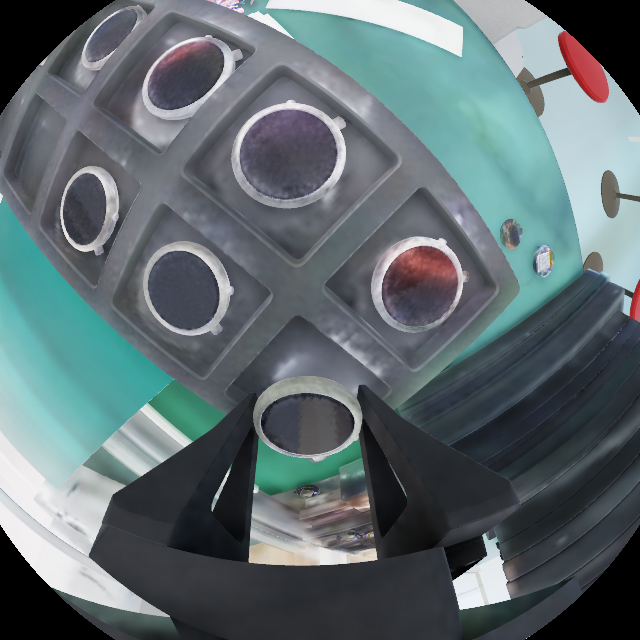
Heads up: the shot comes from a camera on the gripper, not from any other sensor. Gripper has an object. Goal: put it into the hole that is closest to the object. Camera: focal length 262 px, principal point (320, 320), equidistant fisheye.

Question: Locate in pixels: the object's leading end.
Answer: (307, 414)
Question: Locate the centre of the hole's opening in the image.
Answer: (307, 395)
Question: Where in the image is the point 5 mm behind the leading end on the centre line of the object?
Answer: (307, 423)
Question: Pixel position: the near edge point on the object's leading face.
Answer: (308, 373)
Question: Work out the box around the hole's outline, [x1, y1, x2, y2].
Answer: [221, 311, 394, 449]
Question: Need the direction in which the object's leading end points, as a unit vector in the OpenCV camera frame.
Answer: [-0.03, -0.41, 0.91]
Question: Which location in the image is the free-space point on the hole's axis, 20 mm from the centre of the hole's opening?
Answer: (307, 424)
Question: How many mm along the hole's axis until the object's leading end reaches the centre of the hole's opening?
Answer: 19 mm
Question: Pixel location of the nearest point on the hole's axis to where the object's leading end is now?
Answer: (307, 423)
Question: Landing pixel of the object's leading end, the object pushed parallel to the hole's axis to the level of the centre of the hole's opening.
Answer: (307, 387)
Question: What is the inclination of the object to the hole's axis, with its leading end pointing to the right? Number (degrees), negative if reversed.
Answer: +1
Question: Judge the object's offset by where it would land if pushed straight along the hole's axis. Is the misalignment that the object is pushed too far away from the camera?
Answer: No
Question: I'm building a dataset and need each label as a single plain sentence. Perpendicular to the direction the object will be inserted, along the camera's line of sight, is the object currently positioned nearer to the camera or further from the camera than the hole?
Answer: It is positioned nearer to the camera.
